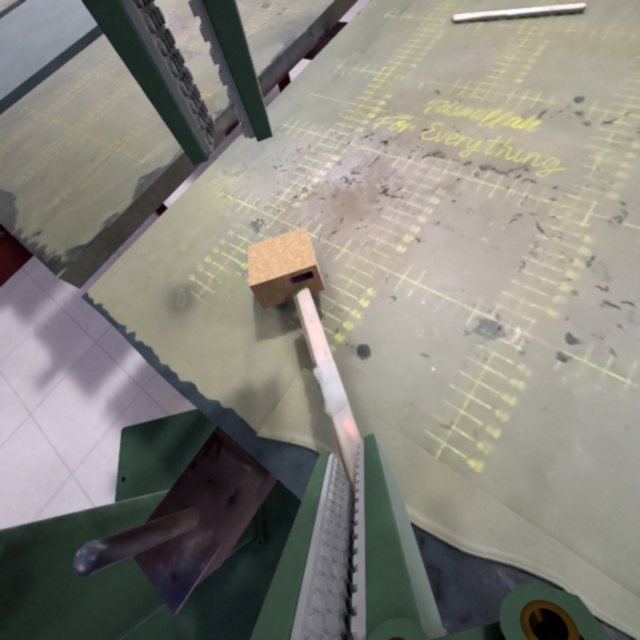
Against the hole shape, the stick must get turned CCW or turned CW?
CW
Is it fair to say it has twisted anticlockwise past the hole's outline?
Yes
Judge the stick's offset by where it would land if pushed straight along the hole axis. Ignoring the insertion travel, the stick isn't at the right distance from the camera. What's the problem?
It's too far from the camera.
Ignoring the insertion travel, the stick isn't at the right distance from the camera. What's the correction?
Bring it closer to the camera.
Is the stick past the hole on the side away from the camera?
Yes
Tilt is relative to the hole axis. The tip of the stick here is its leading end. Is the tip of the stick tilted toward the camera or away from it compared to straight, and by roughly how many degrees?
Toward the camera, 4°
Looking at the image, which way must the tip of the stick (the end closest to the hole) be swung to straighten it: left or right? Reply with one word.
right
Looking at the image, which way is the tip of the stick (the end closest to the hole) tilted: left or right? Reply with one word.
left
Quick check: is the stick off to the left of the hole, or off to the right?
It's off to the left.
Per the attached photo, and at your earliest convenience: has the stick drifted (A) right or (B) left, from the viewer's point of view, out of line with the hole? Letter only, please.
B
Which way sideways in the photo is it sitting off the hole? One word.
left
